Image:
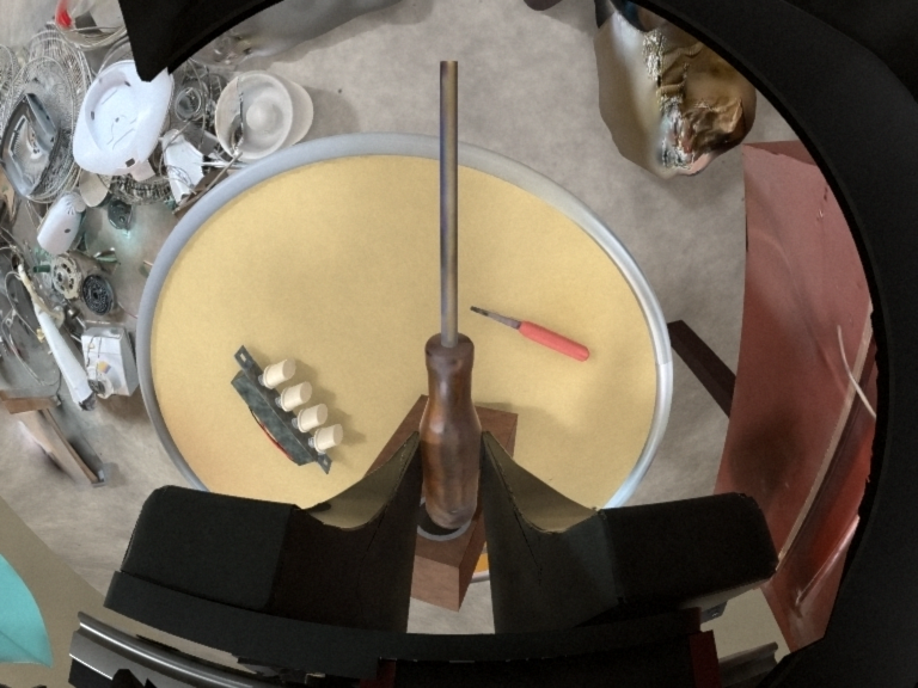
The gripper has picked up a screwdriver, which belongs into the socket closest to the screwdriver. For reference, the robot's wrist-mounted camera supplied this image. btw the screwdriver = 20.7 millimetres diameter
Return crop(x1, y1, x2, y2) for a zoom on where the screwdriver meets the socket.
crop(340, 340, 550, 550)
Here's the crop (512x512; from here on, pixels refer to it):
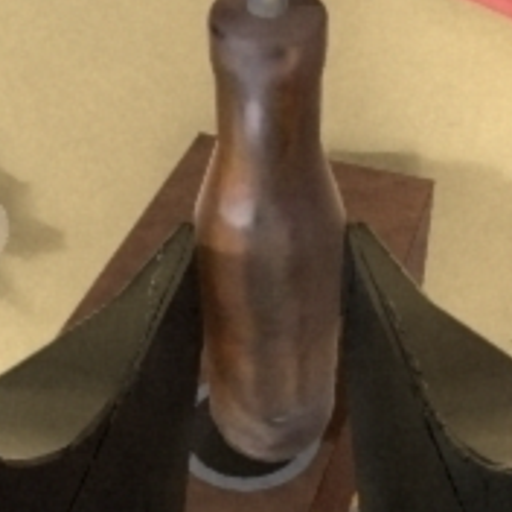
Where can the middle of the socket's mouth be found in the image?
(246, 429)
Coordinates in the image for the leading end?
(271, 421)
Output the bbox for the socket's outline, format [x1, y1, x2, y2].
[185, 384, 306, 478]
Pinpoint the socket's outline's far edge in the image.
(245, 384)
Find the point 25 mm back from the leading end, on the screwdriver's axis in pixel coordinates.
(270, 332)
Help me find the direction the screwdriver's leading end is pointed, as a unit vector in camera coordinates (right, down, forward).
[-0.01, 0.84, 0.54]
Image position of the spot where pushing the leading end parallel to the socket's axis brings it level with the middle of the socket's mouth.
(272, 438)
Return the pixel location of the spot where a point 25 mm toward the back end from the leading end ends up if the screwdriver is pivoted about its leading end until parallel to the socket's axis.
(270, 324)
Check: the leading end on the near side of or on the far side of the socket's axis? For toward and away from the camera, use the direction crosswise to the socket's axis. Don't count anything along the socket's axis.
Near side
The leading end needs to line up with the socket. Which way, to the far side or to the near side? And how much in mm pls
2.1 mm to the far side
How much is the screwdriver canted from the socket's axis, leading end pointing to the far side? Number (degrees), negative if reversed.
+4
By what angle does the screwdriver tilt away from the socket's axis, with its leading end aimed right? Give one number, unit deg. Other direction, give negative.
0
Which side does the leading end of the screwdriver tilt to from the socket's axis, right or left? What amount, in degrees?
0°
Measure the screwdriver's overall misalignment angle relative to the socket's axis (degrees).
4
